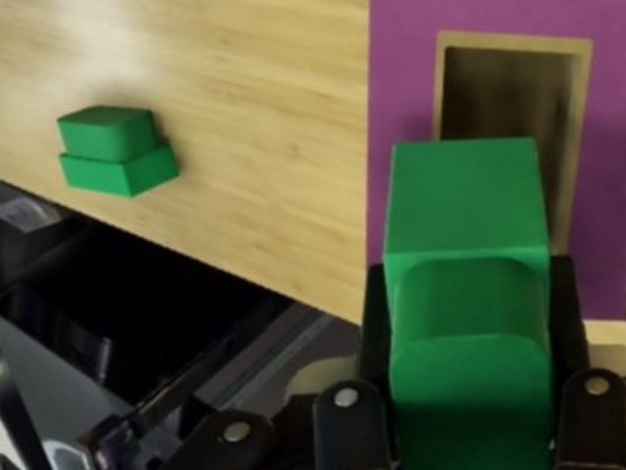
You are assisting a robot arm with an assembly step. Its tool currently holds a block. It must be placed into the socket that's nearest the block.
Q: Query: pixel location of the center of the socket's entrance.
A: (503, 171)
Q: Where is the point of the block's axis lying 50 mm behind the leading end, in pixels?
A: (473, 417)
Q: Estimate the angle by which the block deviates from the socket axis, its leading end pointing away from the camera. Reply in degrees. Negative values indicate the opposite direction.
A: -6
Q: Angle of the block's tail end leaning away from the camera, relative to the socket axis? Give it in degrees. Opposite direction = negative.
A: 6
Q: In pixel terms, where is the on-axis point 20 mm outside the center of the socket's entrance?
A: (507, 213)
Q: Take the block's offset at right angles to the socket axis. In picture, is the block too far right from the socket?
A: No
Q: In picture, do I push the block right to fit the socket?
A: Yes
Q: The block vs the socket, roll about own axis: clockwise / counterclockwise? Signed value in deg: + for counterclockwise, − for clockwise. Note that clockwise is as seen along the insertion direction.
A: 6
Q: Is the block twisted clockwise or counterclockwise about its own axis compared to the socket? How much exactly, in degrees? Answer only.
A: Counterclockwise, 6 degrees
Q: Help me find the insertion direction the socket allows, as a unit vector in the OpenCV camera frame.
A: [-0.05, -0.45, 0.89]
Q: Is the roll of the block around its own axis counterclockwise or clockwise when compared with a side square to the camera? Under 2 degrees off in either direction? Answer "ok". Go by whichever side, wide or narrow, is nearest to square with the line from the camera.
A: ok
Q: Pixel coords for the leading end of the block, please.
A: (469, 249)
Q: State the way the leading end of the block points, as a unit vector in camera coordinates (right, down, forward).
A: [-0.06, -0.55, 0.83]
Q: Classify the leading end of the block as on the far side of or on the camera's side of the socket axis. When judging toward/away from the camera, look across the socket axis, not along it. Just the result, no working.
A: Far side
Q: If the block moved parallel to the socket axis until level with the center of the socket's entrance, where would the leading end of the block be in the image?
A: (469, 217)
